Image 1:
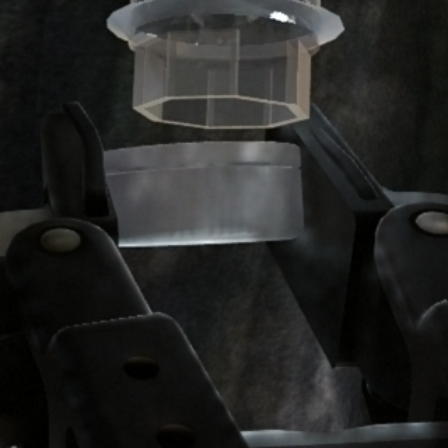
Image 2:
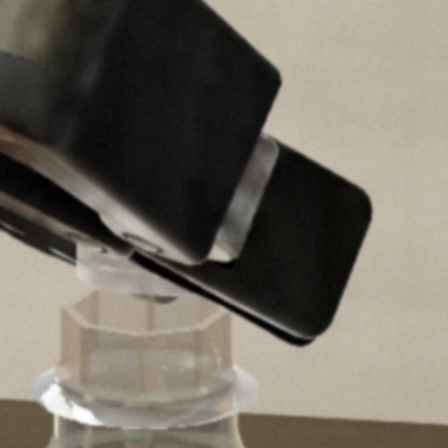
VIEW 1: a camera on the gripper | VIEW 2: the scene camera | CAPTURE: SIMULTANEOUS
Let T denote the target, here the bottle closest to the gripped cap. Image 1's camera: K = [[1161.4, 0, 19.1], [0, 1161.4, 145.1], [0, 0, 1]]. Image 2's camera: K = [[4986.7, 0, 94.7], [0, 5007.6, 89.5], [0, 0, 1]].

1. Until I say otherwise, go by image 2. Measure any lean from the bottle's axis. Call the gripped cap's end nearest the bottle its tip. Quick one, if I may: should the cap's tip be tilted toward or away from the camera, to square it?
Away

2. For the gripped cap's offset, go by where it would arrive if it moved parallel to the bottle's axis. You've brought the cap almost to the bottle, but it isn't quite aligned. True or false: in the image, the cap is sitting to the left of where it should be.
False
